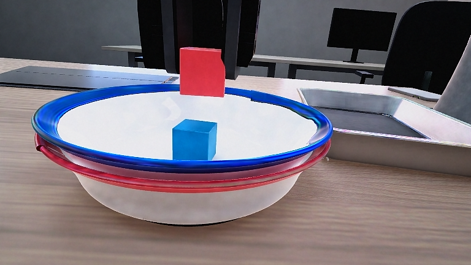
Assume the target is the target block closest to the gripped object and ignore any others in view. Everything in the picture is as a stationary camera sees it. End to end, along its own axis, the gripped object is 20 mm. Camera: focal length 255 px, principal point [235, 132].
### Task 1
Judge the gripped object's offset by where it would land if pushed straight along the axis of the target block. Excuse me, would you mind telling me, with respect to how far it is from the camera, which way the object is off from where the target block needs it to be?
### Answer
Too near the camera
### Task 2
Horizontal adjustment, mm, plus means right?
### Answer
-4 mm
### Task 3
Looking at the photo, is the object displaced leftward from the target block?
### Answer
No
